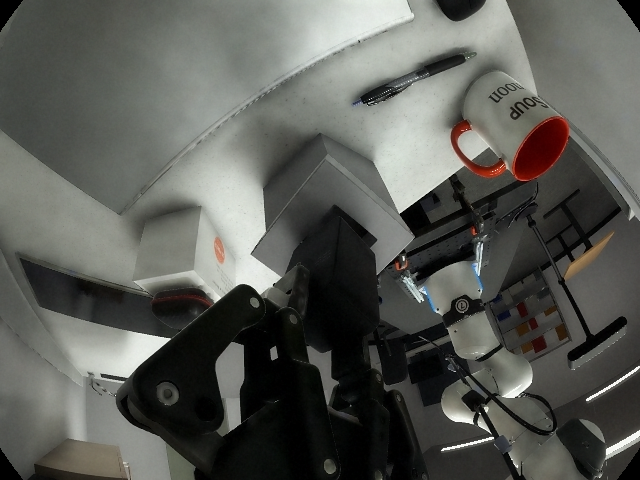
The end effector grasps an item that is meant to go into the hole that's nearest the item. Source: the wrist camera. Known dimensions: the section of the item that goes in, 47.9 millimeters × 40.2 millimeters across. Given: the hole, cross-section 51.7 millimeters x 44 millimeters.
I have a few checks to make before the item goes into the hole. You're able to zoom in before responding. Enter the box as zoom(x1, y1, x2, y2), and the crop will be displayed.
zoom(230, 140, 450, 360)
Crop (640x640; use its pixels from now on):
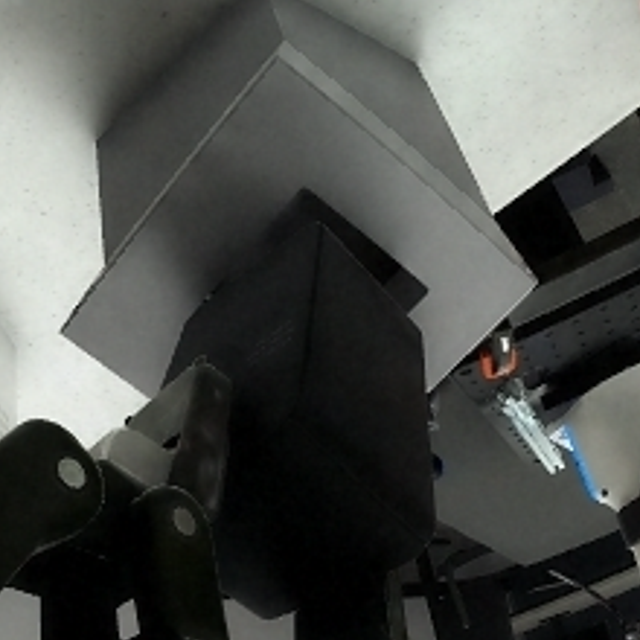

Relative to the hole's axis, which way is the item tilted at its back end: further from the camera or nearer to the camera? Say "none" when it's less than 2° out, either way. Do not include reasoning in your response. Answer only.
further

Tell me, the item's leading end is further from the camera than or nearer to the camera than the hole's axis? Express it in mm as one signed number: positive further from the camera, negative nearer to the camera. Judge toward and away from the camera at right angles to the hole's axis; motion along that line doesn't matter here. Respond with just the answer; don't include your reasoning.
+0.2

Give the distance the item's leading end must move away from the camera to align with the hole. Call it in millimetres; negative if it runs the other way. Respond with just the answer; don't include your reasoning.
-0.2

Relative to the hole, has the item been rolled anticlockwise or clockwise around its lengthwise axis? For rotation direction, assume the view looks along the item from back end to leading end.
clockwise

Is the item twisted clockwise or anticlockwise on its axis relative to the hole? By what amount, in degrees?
9° clockwise

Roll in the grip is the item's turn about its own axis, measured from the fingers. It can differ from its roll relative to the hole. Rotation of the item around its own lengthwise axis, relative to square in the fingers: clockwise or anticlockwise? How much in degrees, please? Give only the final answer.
1° clockwise

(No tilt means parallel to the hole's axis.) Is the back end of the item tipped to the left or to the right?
left

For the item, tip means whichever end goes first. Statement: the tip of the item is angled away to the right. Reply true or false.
true
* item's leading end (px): [303, 316]
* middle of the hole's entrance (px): [304, 308]
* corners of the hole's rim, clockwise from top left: [304, 184], [431, 290], [304, 417], [181, 327]
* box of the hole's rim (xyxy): [181, 184, 431, 417]
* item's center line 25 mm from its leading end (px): [295, 375]
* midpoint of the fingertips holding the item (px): [269, 470]
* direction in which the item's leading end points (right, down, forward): [0.12, -0.52, 0.84]
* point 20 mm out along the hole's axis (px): [304, 342]
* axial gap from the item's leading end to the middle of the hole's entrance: 4.6 mm
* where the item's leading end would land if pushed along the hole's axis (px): [303, 309]
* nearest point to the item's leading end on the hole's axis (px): [304, 316]
